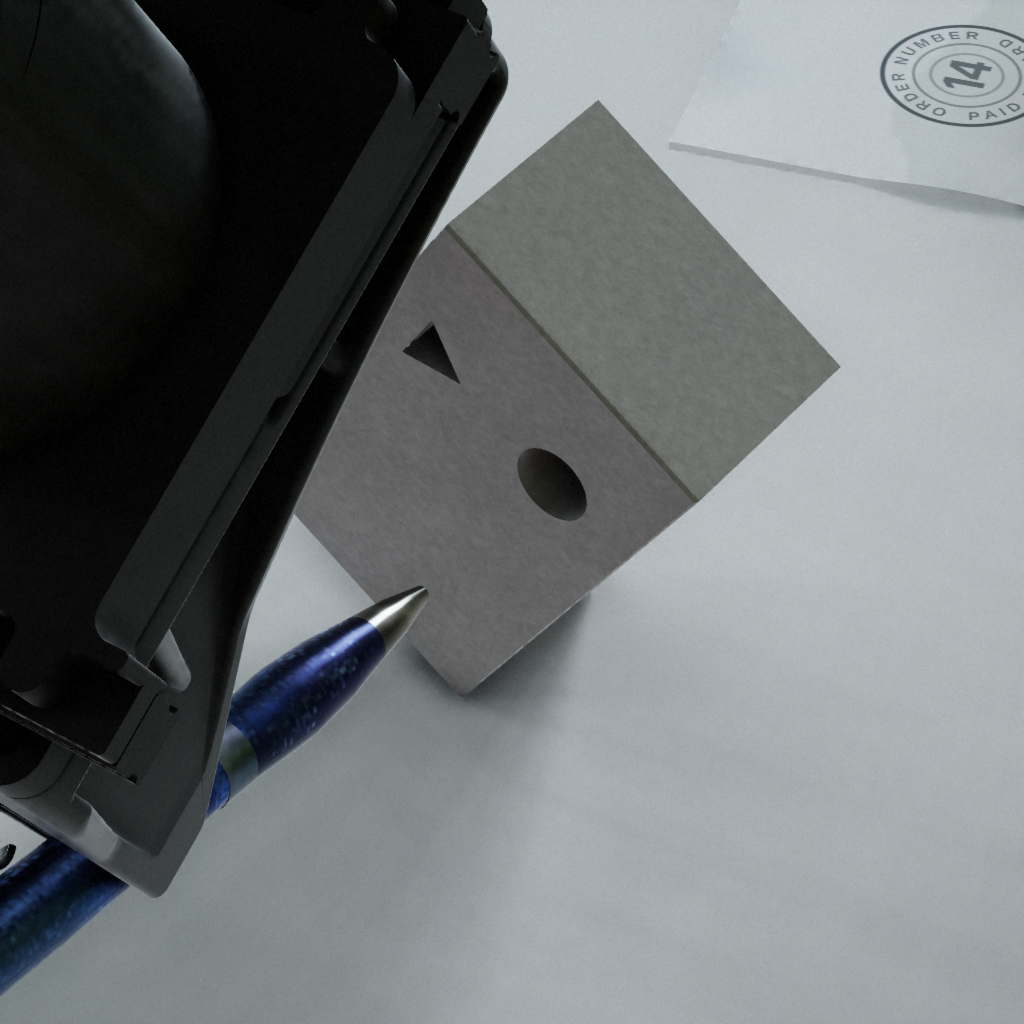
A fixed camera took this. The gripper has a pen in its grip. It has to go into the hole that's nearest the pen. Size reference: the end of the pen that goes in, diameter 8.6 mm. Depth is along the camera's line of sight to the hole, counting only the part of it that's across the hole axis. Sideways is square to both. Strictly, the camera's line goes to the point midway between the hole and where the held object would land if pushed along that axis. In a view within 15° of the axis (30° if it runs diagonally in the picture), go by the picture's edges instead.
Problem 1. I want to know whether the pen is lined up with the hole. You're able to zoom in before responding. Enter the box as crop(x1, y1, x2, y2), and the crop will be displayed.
crop(290, 320, 780, 810)
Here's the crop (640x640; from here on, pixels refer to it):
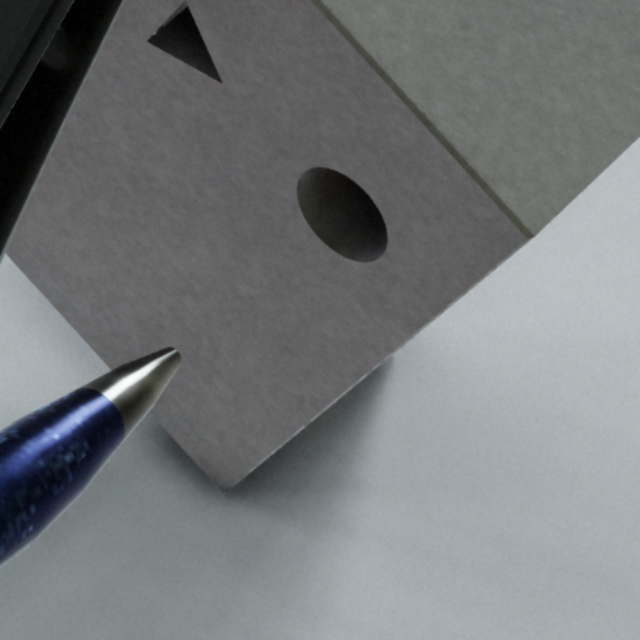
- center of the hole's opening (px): (342, 215)
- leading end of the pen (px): (172, 356)
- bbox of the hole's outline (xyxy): [297, 167, 387, 262]
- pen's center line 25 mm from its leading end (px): (34, 468)
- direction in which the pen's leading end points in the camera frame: [0.56, -0.45, 0.70]

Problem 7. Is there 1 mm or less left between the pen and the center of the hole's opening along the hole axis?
no
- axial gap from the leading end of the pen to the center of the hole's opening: 34.3 mm
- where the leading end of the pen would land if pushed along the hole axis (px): (365, 181)

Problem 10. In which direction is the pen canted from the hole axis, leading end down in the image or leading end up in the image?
down

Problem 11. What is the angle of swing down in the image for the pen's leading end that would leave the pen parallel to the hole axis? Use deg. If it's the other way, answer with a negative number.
-2

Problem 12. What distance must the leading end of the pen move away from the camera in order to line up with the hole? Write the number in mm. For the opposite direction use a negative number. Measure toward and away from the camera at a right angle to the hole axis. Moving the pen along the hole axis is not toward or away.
7.7

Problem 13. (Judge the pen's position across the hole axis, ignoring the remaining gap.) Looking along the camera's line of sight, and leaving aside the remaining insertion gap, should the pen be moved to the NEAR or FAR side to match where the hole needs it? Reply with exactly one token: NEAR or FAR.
FAR

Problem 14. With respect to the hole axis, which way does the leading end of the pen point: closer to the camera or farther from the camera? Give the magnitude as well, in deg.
farther, 10°

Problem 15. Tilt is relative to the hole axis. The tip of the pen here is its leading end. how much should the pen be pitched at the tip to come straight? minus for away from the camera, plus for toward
+10°
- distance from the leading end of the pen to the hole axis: 7.8 mm
